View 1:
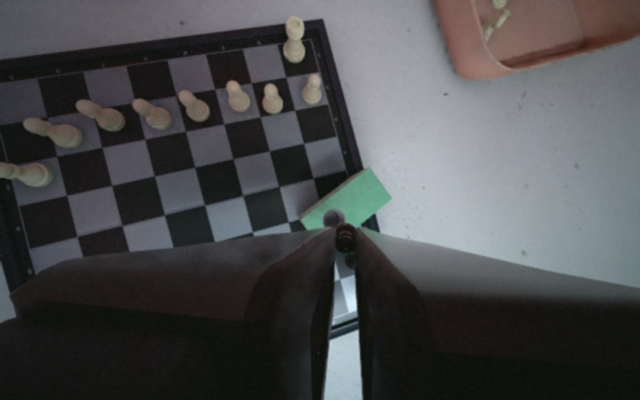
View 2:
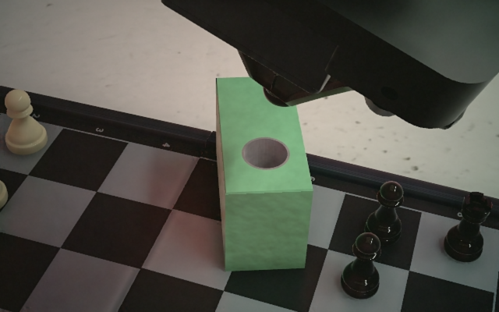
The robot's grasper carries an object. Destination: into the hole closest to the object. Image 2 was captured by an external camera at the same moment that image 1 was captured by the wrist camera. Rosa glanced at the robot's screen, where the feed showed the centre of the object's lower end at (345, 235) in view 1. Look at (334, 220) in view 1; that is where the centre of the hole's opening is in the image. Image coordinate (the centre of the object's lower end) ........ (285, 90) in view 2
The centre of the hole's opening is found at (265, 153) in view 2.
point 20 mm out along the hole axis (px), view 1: (342, 223)
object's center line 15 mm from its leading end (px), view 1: (345, 242)
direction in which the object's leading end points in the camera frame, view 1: [0.12, -0.04, 0.99]
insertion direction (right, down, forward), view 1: [-0.15, 0.04, 0.99]
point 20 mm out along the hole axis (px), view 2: (268, 102)
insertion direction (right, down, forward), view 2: [-0.02, 0.73, 0.68]
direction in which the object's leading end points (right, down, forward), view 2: [0.05, 0.53, 0.85]
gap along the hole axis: 26.9 mm
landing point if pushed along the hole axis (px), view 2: (280, 160)
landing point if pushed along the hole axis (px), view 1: (333, 229)

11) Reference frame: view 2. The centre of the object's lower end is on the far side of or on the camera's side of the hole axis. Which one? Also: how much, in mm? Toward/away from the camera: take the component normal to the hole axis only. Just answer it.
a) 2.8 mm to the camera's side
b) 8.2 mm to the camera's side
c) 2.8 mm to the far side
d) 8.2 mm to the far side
a

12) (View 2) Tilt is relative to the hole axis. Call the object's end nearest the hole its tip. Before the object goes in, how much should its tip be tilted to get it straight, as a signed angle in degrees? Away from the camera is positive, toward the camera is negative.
-15.3°

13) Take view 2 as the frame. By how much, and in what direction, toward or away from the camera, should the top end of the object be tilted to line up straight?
15.3° away from the camera

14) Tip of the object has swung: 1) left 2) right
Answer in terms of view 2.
2

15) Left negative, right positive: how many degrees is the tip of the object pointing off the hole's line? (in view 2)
3.4°

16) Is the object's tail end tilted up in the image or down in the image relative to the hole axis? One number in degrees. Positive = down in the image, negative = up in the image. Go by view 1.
4.4

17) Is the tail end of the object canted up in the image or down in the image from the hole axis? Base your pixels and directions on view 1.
down

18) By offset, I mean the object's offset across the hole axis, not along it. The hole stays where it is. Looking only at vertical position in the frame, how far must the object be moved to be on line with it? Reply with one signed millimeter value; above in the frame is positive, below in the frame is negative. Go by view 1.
+5.3 mm

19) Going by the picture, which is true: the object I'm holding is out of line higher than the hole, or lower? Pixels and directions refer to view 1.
lower
